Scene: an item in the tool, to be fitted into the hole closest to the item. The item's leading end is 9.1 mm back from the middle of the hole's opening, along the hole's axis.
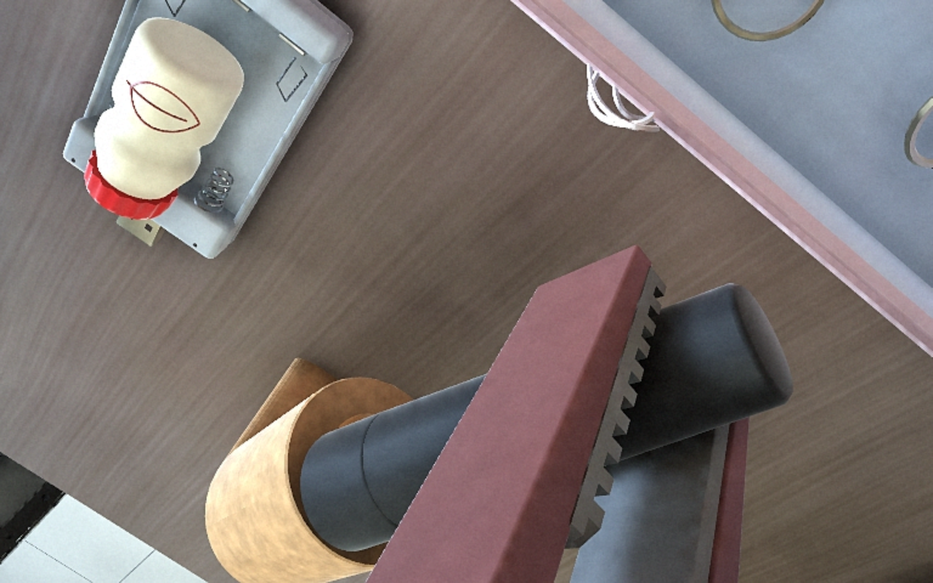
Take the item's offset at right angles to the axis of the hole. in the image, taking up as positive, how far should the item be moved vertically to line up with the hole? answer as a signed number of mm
+2.0 mm
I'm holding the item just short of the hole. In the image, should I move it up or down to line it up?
up
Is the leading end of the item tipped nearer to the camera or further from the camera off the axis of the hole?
Nearer
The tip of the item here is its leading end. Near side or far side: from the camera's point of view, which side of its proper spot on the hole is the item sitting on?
Near side
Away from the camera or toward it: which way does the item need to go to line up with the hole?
away
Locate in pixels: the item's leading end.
(346, 489)
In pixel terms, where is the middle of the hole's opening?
(374, 465)
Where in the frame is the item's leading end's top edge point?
(326, 433)
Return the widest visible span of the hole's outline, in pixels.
109 px
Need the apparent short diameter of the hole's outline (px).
91 px
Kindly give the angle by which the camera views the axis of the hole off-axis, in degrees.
34°
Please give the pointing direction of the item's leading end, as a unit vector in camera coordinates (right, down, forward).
[-0.75, 0.40, 0.53]
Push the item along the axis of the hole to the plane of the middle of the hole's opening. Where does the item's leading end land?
(325, 499)
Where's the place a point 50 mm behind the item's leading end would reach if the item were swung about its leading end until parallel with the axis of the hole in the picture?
(511, 414)
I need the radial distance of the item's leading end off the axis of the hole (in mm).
14.5 mm
